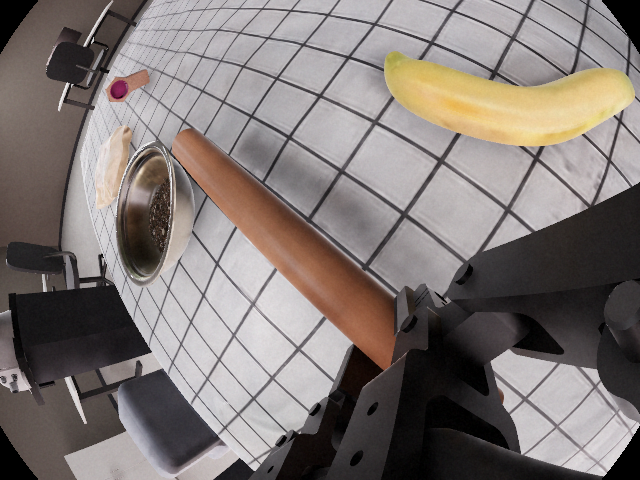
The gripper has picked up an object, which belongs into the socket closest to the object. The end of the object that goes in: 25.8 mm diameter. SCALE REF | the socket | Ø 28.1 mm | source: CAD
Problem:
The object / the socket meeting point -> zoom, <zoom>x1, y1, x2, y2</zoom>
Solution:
<zoom>40, 10, 280, 250</zoom>
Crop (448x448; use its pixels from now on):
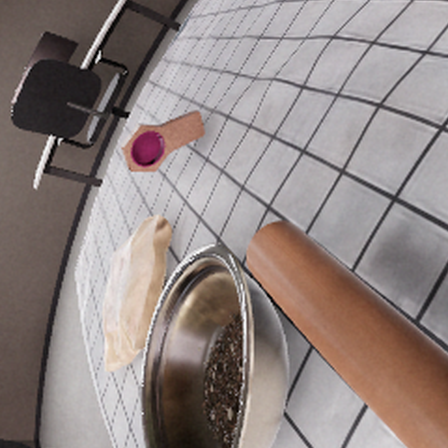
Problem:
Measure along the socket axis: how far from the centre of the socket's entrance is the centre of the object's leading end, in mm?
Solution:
Can't tell exactly when looking along the axis: roughly 240 to 285 mm. A look from the side would settle it.
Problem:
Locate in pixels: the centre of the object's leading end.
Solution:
(275, 250)
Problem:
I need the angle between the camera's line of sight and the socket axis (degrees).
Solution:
13°
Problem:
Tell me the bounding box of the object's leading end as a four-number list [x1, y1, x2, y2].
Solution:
[245, 220, 303, 279]
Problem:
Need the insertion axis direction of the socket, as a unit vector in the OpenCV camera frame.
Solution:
[-0.75, -0.56, 0.35]
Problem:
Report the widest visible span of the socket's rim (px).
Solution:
35 px
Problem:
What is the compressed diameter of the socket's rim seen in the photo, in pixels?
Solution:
29 px
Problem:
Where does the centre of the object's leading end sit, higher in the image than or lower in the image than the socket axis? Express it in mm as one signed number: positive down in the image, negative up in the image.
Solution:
7.2
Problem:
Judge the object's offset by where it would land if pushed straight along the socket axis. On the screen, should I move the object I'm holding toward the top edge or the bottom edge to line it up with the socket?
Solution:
top
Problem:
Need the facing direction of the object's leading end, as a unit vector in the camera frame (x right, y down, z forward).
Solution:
[-0.71, -0.61, 0.36]
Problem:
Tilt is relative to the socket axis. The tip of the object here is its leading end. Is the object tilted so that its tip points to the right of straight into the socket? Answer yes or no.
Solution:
yes
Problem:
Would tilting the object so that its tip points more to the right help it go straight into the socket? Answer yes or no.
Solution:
no
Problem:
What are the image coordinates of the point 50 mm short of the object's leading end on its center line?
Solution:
(331, 306)
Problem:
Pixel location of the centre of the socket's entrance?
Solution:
(148, 149)
